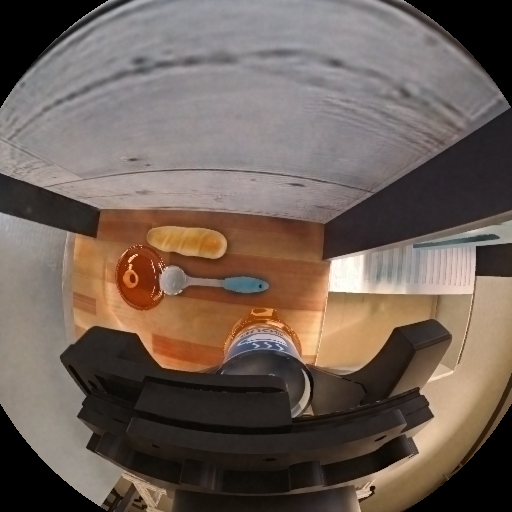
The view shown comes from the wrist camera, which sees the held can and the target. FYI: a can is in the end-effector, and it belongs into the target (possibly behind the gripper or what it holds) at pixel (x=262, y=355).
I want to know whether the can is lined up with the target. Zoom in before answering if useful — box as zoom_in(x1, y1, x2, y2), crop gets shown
zoom_in(200, 290, 330, 420)
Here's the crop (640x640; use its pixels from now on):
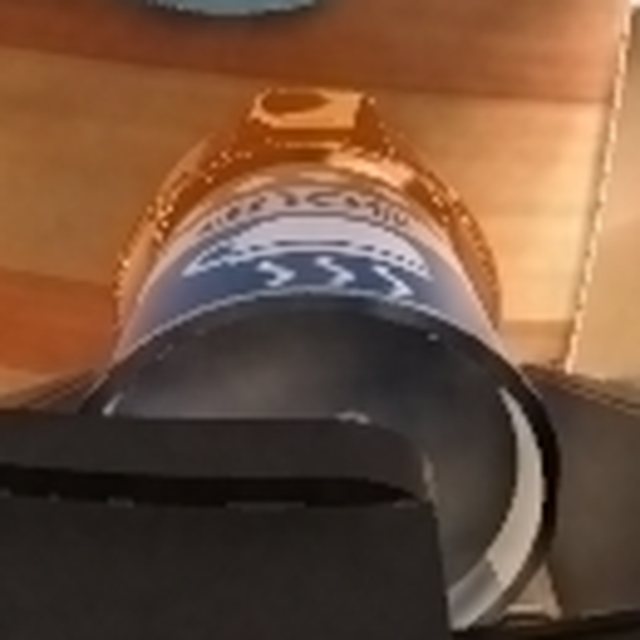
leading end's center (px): (306, 312)
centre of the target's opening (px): (306, 321)
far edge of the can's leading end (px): (310, 446)
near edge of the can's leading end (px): (303, 162)
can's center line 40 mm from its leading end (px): (308, 395)
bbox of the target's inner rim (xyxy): [119, 147, 491, 468]
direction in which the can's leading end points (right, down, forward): [0.02, 0.11, 0.99]
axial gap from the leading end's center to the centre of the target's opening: 8.3 mm
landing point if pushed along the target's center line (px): (306, 296)
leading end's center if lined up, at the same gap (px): (306, 338)
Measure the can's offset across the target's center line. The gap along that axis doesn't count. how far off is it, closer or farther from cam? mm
closer, 6.2 mm
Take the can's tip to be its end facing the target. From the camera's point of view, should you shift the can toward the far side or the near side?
The far side
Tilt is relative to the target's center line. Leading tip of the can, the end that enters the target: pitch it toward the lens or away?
Toward the lens
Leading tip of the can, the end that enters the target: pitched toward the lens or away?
Away
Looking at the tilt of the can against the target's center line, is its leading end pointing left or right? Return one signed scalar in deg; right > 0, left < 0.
0
